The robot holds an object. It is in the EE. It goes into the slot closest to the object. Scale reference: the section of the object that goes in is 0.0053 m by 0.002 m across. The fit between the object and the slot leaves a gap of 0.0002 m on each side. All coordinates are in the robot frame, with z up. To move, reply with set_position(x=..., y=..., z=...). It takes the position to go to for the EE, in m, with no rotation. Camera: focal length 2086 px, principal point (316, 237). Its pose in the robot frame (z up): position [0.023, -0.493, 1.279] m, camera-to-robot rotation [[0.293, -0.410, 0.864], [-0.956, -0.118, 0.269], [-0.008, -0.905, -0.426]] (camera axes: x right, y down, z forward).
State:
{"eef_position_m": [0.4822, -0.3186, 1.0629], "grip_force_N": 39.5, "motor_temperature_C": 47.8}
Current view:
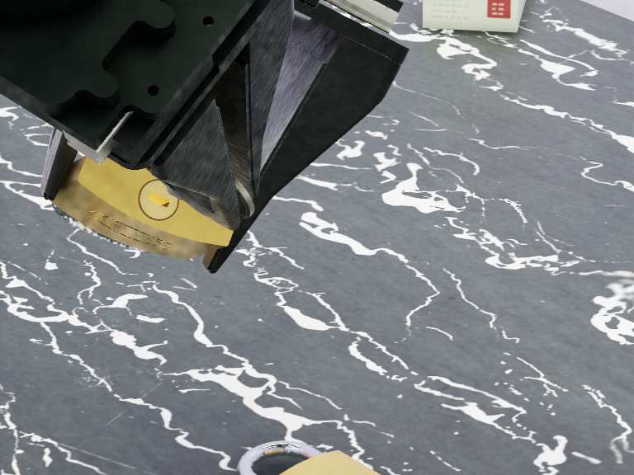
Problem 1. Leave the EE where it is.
set_position(x=0.4822, y=-0.3186, z=1.0629)
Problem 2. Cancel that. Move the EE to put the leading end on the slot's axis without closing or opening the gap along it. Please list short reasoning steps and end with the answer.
Now at [0.4822, -0.3186, 1.0629]
Move by [0.0042, -0.0048, 0.0000]
x: 0.4822 + 0.0042 = 0.4864
y: -0.3186 - 0.0048 = -0.3234
z: 1.0629 + 0.0000 = 1.0629
Final answer: set_position(x=0.4864, y=-0.3234, z=1.0629)
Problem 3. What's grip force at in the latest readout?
39.5 N
